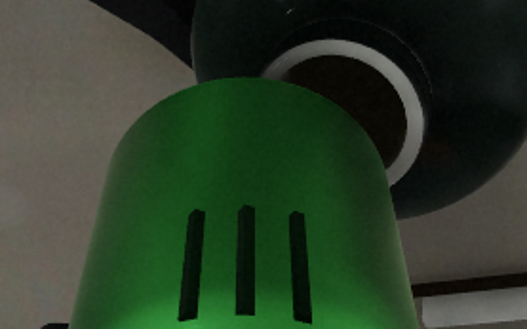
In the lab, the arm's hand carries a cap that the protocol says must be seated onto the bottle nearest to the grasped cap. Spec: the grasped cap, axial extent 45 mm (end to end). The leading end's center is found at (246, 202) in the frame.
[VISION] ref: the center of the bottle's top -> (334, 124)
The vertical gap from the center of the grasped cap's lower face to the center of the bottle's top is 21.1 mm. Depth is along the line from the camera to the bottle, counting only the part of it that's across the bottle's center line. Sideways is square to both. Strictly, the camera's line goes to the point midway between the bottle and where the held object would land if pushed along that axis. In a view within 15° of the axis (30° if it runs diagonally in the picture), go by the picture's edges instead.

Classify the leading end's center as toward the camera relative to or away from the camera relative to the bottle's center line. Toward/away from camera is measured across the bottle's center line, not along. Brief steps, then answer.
Leading end at (246, 202), bottle at (334, 124)
Gap along the axis ≈ 21.1 mm
Pushed straight on, it lands at (282, 135)
Its miss has a component of 33.1 px away from the camera
Scale that way ≈ 6.14 px/mm
Offset = 33.1 / 6.14 = 5.4 mm
So: away
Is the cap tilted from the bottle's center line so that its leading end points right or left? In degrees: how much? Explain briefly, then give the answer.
Leading end at (246, 202)
20 mm back along its center line: (244, 304)
If it were straight, that would be at (201, 287)
The difference has a component of 46.2 px right
At about 9.06 px/mm, that's 46.2 / 9.06 = 5.1 mm
Its tail end leans asin(5.1 / 20) = 15° that way, so its leading end points left
So: left, 15°
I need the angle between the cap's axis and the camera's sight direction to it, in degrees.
34°
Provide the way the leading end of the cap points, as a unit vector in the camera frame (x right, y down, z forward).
[0.00, -0.40, 0.91]
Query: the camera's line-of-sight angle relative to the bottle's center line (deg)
26°
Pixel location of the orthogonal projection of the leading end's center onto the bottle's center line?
(306, 191)
